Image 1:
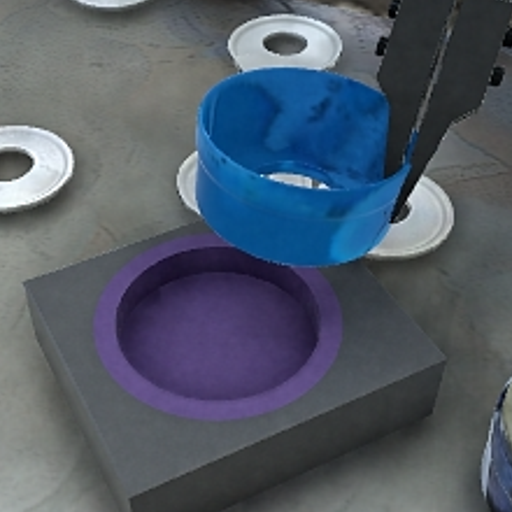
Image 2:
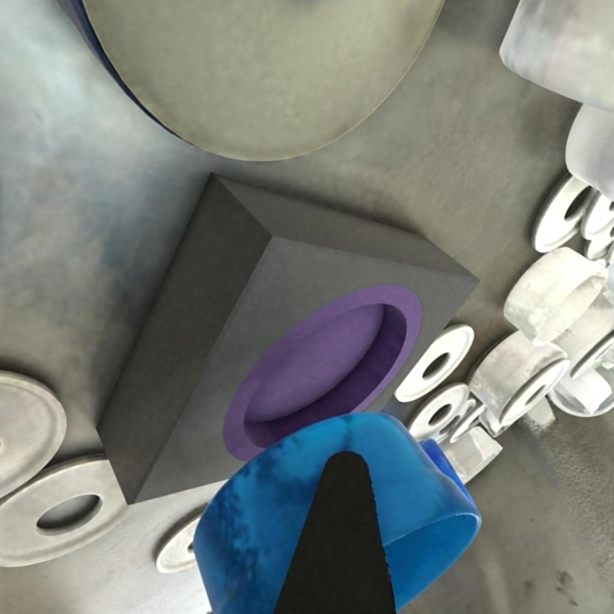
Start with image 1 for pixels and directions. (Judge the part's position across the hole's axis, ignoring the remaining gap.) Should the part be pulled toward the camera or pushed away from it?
pulled
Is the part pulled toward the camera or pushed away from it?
pushed
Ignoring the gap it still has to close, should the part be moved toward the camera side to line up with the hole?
Yes
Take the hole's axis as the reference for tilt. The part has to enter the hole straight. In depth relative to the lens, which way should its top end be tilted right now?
Toward the lens
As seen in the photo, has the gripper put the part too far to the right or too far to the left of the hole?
It has put it too far to the right.
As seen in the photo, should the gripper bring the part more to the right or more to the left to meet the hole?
It should bring it more to the left.
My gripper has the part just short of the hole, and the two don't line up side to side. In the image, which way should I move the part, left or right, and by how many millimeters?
Left, 21.0 mm
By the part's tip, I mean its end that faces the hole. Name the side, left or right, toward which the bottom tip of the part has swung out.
left
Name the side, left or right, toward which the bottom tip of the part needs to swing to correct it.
right
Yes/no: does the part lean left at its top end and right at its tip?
no
